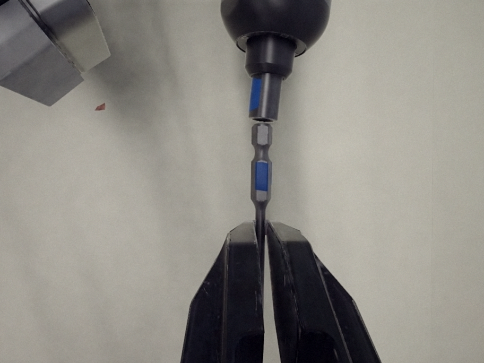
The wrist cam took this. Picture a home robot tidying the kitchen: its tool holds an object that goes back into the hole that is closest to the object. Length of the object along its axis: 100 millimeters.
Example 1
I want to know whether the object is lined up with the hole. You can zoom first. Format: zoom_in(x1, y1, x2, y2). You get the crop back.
zoom_in(220, 90, 320, 190)
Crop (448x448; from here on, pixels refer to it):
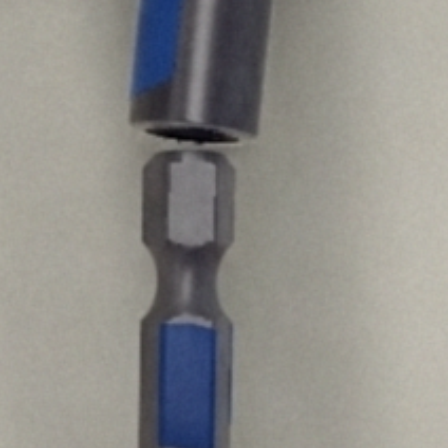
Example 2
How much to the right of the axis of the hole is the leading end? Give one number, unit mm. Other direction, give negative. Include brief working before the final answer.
Leading end at [189, 153], hole at [192, 135]
Gap along the axis ≈ 1.5 mm
Pushed straight in, it lands at [191, 132]
Its miss has a component of 1.0 px left
Scale that way ≈ 13.12 px/mm
Offset = 1.0 / 13.12 = 0.1 mm
Answer: -0.1
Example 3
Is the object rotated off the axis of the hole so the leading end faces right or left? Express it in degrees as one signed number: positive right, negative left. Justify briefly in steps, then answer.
Leading end at [189, 153]
20 mm back along its center line: [184, 416]
If it were straight, that would be at [159, 414]
The difference has a component of 24.5 px right
At about 13.04 px/mm, that's 24.5 / 13.04 = 1.9 mm
Its back end leans asin(1.9 / 20) = 5° that way, so its leading end points left
Answer: -5
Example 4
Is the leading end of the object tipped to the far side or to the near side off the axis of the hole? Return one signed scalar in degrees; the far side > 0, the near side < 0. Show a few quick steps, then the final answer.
If it were straight, the object would be seen about 83° from end-on
It's seen about 84° from end-on
Its back end leans 84 - 83 = 1° to the far side, so its leading end points to the near side
Answer: -1
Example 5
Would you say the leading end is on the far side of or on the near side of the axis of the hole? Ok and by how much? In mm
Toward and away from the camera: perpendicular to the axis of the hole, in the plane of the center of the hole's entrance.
near side, 1.8 mm
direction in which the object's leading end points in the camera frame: [0.01, -1.00, -0.07]
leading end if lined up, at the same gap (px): [190, 156]
